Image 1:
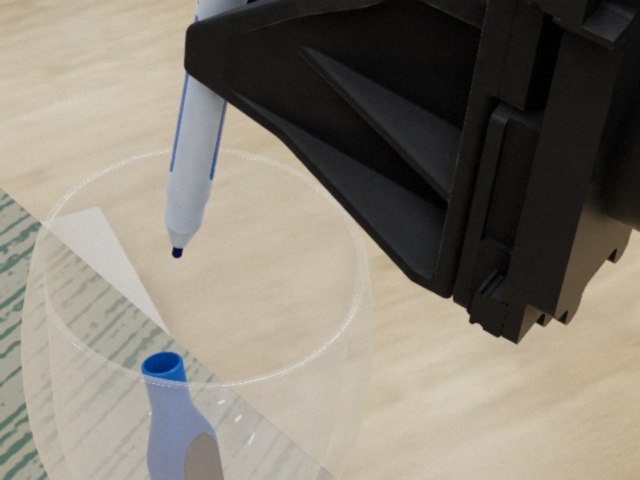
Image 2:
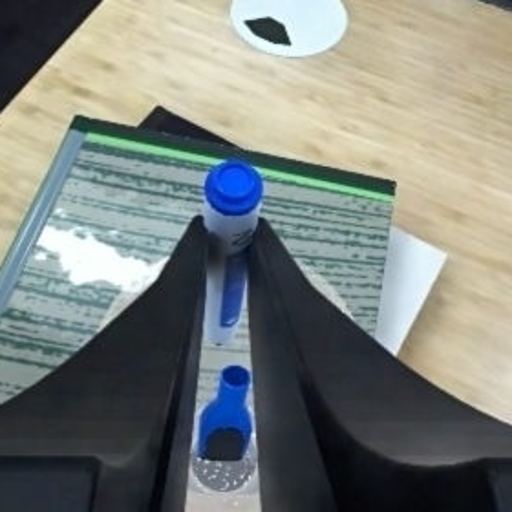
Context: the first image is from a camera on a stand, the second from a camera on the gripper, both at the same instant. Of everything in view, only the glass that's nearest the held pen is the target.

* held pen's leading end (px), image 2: (218, 342)
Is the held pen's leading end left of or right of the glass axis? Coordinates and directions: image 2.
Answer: left
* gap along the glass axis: 1.2 mm
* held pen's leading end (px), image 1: (176, 256)
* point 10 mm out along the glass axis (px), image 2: (231, 346)
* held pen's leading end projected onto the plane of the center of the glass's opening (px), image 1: (176, 259)
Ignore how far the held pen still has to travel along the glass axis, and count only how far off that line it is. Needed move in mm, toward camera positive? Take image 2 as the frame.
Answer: 4.8 mm
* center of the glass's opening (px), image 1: (201, 260)
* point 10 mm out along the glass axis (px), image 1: (202, 230)
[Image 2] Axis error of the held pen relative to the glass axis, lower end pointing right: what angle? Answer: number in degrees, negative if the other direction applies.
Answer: -1
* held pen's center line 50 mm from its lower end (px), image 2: (225, 279)
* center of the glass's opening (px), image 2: (230, 360)
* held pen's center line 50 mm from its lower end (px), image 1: (203, 106)
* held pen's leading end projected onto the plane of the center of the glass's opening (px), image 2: (218, 343)
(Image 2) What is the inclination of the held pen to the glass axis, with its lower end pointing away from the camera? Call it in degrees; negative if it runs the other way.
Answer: +6
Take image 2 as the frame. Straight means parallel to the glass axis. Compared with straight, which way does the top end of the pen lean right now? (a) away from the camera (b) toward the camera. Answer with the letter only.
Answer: b
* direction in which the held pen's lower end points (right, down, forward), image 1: [-0.17, 0.66, 0.74]
